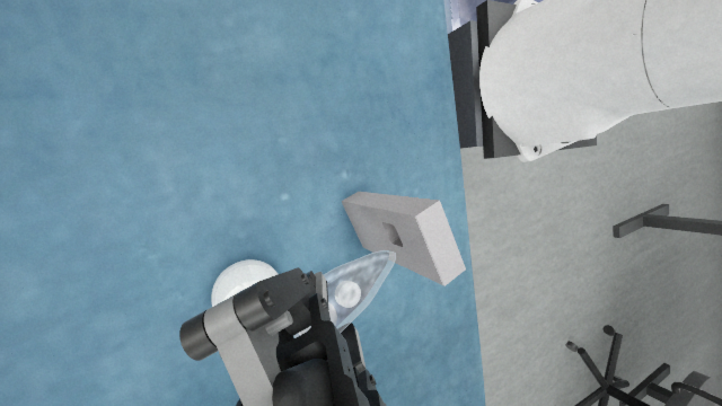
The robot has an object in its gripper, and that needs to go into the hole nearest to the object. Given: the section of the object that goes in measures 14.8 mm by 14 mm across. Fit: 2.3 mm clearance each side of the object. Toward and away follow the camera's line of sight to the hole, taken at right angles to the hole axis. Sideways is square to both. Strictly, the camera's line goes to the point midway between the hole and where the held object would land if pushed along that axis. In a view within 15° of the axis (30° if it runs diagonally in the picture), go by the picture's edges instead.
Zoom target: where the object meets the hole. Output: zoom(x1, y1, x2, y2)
zoom(300, 200, 440, 340)
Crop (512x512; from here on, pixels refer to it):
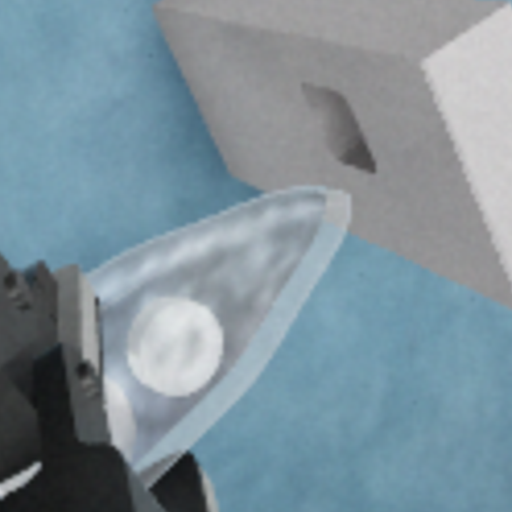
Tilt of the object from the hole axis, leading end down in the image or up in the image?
Up
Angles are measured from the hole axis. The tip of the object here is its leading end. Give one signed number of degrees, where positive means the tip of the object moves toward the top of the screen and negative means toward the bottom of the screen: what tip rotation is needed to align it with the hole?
-4.6
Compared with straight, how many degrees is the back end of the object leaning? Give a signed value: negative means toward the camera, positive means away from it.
-5.2°
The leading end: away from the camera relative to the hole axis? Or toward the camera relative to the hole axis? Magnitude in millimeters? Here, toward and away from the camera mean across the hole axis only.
Hard to tell from this view: probably between 6.0 mm toward and 4.0 mm away. I'd look again from closer, or from another side.
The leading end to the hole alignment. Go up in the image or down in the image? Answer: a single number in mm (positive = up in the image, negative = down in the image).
10.4
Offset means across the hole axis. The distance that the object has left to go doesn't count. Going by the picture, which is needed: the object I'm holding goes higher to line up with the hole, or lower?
higher
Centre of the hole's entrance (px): (338, 127)
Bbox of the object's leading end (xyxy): [313, 181, 356, 206]
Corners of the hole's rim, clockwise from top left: (297, 80), (344, 93), (381, 177), (332, 158)
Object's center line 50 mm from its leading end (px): (137, 358)
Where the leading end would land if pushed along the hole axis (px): (373, 166)
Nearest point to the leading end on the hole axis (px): (299, 153)
